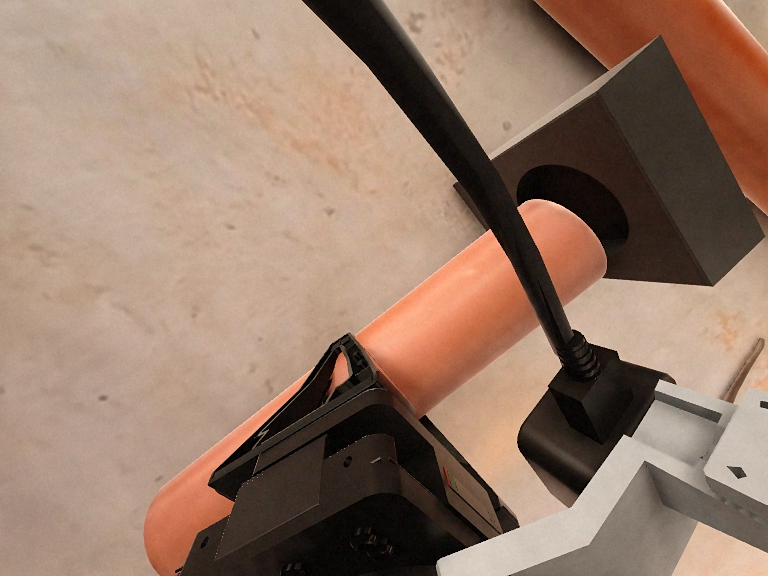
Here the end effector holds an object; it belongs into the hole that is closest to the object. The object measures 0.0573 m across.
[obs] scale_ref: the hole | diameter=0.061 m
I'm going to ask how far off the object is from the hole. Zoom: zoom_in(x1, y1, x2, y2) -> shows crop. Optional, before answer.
zoom_in(310, 70, 720, 480)
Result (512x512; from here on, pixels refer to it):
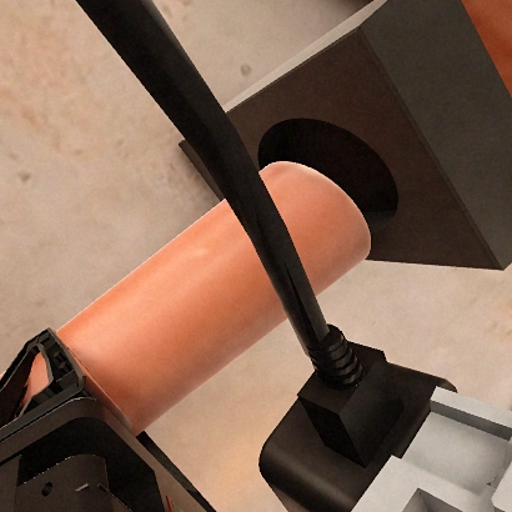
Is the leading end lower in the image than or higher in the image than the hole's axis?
Lower
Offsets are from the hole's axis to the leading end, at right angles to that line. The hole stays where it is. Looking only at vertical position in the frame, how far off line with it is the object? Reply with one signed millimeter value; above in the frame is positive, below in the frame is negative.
-8 mm
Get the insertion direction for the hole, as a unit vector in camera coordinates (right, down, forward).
[0.75, -0.66, 0.05]
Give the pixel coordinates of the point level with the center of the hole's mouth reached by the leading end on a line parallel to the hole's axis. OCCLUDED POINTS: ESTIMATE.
(320, 203)
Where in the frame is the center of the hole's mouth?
(317, 181)
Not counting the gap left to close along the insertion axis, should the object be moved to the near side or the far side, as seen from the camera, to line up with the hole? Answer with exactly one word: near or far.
near
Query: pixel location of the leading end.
(308, 214)
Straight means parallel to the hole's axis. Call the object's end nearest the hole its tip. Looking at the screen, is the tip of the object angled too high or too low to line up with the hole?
Too low
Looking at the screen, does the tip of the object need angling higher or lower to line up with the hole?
Higher
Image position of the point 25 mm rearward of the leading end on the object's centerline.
(264, 248)
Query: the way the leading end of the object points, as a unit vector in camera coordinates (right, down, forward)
[0.79, -0.62, -0.02]
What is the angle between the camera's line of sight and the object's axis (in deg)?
61°
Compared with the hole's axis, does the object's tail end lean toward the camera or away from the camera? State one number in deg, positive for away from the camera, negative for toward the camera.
3
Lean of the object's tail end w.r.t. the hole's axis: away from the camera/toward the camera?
Away
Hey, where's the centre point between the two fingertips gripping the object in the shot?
(79, 377)
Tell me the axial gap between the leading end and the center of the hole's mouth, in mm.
7 mm
